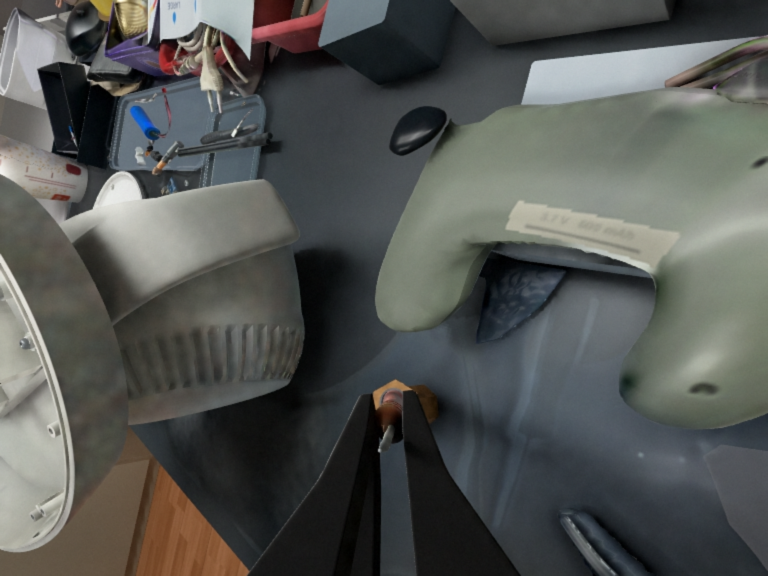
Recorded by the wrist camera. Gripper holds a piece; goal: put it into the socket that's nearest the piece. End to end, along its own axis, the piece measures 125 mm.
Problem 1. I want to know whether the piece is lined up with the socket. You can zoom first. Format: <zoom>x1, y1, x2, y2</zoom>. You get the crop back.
<zoom>340, 350, 440, 450</zoom>
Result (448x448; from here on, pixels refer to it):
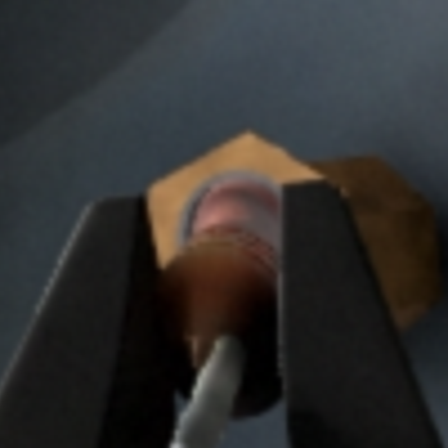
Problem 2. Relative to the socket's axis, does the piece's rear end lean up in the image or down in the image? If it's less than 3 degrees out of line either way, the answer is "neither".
down
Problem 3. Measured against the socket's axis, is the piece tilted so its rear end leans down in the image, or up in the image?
down
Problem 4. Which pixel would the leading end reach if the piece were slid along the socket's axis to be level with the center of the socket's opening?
(248, 249)
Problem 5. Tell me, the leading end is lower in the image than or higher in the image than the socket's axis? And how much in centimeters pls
lower, 0.03 cm
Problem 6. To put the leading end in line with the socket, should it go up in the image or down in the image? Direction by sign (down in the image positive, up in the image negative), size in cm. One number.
-0.03
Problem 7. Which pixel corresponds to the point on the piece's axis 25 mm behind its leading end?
(244, 253)
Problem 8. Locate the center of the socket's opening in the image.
(247, 246)
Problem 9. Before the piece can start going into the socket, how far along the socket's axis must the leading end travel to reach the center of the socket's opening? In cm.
Hard to tell from nearly end-on: about 1.20 to 3.60 cm. A side view would help.
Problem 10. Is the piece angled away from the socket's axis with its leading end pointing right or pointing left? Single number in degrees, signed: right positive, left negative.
1
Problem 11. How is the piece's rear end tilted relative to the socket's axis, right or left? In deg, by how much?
left, 1 degree
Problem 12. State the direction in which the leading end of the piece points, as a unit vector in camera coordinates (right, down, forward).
[0.04, 0.18, 0.98]
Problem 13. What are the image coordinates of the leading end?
(248, 235)
